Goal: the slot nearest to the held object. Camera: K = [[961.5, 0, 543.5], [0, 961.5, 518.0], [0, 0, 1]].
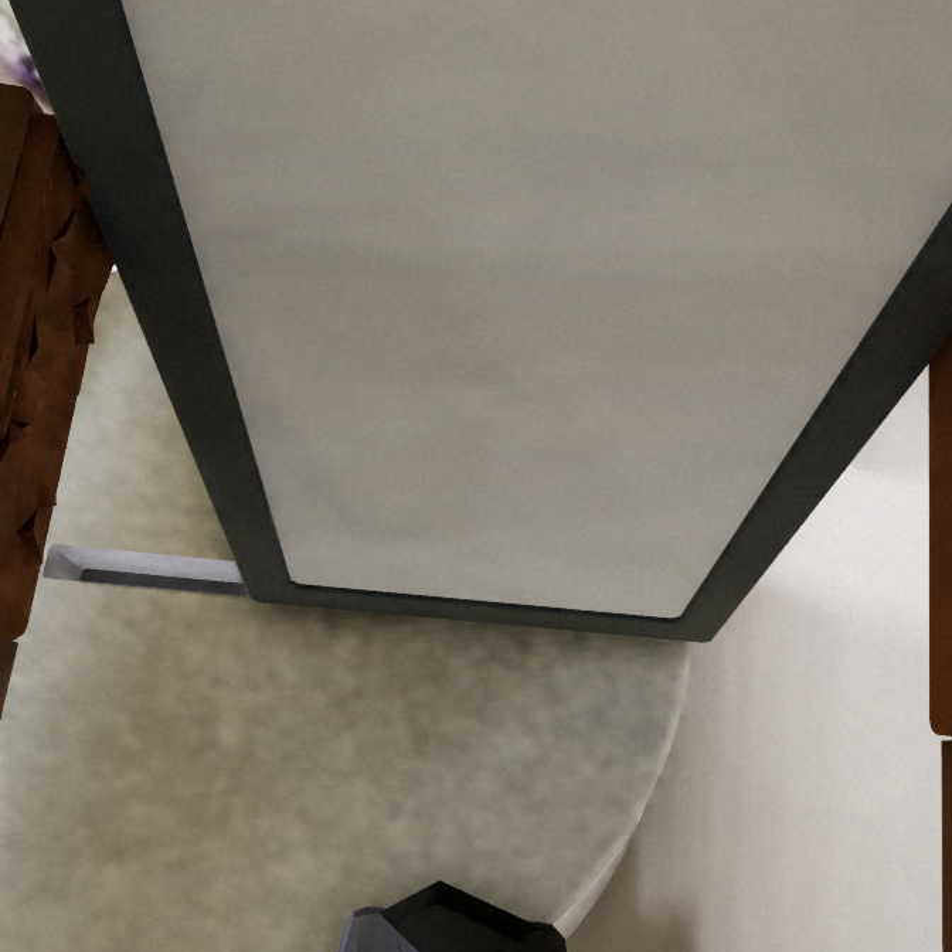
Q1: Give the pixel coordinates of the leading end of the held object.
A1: (485, 614)
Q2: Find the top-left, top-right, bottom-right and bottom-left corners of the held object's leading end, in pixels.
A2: (254, 583), (709, 625), (710, 644), (250, 602)
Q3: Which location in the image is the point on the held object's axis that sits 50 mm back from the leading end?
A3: (516, 431)
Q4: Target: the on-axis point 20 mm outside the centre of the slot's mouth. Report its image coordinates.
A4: (270, 546)
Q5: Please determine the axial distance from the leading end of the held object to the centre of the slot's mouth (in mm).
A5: 2.1 mm
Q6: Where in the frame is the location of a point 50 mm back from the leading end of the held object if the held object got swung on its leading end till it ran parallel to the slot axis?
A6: (517, 505)
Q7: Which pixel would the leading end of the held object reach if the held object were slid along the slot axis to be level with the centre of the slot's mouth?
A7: (484, 617)
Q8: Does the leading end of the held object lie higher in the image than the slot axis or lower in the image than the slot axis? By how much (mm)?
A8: Lower, 4.2 mm
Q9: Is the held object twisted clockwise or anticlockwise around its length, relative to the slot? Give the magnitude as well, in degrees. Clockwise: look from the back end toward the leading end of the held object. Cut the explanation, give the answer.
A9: 0 degrees
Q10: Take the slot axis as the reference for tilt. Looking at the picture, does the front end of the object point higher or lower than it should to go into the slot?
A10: lower
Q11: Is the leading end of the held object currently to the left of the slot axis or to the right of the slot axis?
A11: Right
